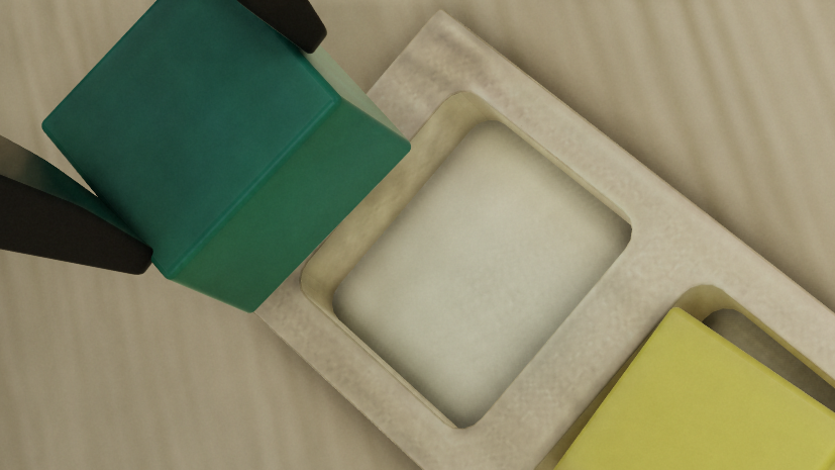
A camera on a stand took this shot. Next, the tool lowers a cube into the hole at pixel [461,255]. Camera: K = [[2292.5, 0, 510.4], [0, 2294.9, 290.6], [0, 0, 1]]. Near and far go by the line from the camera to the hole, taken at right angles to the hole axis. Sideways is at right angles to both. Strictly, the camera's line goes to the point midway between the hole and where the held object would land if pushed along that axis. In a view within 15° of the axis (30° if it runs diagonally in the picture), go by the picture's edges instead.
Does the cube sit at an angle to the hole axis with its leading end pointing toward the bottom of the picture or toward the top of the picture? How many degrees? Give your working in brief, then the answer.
Leading end at (268, 159)
20 mm back along its center line: (201, 121)
If it were straight, that would be at (203, 107)
The difference has a component of 12.4 px toward the bottom of the picture
At about 7.39 px/mm, that's 12.4 / 7.39 = 1.7 mm
Its back end leans asin(1.7 / 20) = 5° that way, so its leading end points toward the top of the picture
Answer: up, 5°
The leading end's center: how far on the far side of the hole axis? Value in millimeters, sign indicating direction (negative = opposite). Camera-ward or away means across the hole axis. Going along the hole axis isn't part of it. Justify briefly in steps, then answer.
Leading end at (268, 159), hole at (461, 255)
Gap along the axis ≈ 21.1 mm
Pushed straight in, it lands at (329, 208)
Its miss has a component of 131.3 px further from the camera
Scale that way ≈ 5.79 px/mm
Offset = 131.3 / 5.79 = 22.7 mm
Answer: 22.7
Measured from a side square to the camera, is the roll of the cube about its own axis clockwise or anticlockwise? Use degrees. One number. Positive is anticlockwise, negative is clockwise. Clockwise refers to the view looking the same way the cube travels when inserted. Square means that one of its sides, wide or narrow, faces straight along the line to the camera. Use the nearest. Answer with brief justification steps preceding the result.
Across its leading end, its midline runs from (188, 242) to (349, 75)
Square to the camera, that would run from (210, 261) to (326, 57)
So it's rolled about 17° clockwise
Answer: -17
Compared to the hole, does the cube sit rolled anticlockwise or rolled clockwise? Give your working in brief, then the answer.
Across its leading end, its midline runs from (188, 242) to (349, 75)
Matched to the hole, that would run from (196, 251) to (340, 66)
So it's rolled about 7° clockwise
Answer: clockwise
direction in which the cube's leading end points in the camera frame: [0.36, 0.20, 0.91]
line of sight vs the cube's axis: 31°
